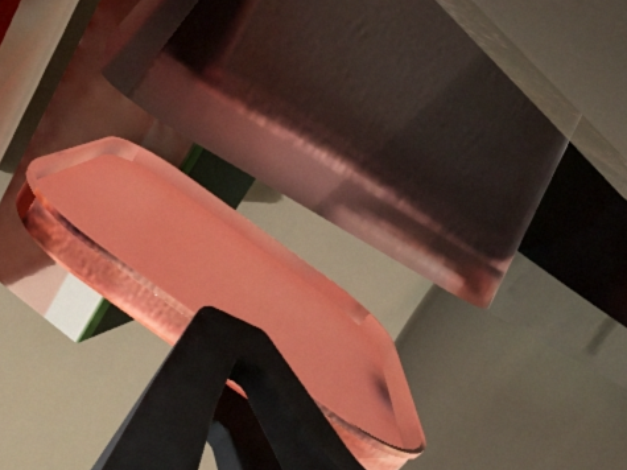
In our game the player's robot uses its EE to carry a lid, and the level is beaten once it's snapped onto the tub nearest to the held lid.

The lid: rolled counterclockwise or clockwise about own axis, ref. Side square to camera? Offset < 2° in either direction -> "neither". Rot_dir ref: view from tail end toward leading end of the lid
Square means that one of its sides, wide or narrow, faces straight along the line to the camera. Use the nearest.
Clockwise

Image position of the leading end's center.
(244, 265)

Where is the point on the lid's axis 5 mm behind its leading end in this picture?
(233, 280)

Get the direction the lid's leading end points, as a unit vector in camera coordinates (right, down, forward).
[0.55, -0.75, -0.37]

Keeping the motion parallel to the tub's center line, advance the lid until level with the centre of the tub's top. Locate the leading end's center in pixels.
(305, 174)

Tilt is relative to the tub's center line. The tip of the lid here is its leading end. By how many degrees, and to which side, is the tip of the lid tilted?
3° to the right

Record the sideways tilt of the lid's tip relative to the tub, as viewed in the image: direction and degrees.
Right, 3°

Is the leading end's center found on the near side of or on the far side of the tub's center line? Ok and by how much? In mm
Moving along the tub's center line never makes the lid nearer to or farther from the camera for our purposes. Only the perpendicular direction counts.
Can't tell exactly from this view: somewhere between 9.0 mm to the near side and 4.0 mm to the far side. A closer look or another angle would help.

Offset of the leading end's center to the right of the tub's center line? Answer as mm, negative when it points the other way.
8.1

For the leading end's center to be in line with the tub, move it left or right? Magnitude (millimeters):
Left, 8.1 mm

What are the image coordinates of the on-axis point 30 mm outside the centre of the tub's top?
(213, 255)

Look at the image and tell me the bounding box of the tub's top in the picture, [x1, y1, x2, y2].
[94, 31, 521, 334]

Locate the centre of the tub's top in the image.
(278, 156)

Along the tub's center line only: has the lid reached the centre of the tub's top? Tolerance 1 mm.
No

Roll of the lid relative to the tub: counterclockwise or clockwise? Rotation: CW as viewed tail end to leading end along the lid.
Counterclockwise

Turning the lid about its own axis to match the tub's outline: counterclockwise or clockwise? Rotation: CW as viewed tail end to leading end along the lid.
Clockwise
